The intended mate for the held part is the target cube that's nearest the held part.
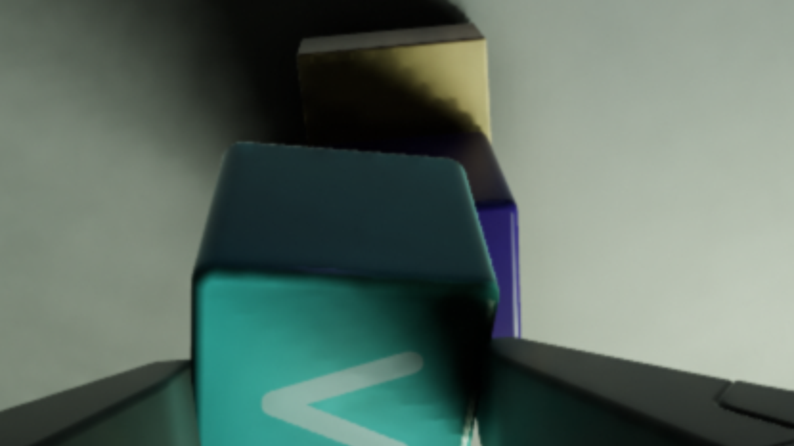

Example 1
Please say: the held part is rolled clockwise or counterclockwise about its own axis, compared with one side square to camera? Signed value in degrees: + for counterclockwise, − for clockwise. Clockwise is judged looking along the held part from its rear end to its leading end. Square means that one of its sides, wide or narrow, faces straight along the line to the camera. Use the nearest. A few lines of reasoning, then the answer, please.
Across its leading end, its midline runs from [221, 242] to [449, 257]
Square to the camera, that would run from [221, 251] to [450, 248]
So it's rolled about 5° clockwise
Answer: -5

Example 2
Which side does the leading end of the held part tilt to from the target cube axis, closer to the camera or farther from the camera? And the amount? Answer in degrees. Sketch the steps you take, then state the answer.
If it were straight, the held part would be seen about 26° from end-on
It's seen about 31° from end-on
Its rear end leans 31 - 26 = 5° farther from the camera, so its leading end points closer to the camera
Answer: Closer, 5°

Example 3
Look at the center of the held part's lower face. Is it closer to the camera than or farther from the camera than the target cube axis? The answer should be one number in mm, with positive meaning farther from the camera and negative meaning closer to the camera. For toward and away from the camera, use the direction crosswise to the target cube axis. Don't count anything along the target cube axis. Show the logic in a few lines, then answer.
Leading end at [337, 250], target cube at [414, 309]
Gap along the axis ≈ 1.9 mm
Pushed straight on, it lands at [337, 243]
Its miss has a component of 70.1 px closer to the camera
Scale that way ≈ 6.68 px/mm
Offset = 70.1 / 6.68 = 10.5 mm
Answer: -10.5

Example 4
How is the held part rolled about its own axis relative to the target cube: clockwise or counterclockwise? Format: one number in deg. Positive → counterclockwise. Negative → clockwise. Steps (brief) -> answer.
Across its leading end, its midline runs from [221, 242] to [449, 257]
Matched to the target cube, that would run from [222, 261] to [450, 239]
So it's rolled about 11° clockwise
Answer: -11

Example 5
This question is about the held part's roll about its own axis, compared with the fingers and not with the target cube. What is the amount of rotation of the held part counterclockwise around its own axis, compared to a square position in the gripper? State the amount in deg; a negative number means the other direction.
-8
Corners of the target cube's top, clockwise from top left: [292, 220], [519, 200], [524, 388], [318, 409]
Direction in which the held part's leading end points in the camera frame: [-0.09, -0.47, 0.88]
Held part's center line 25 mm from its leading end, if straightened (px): [334, 357]
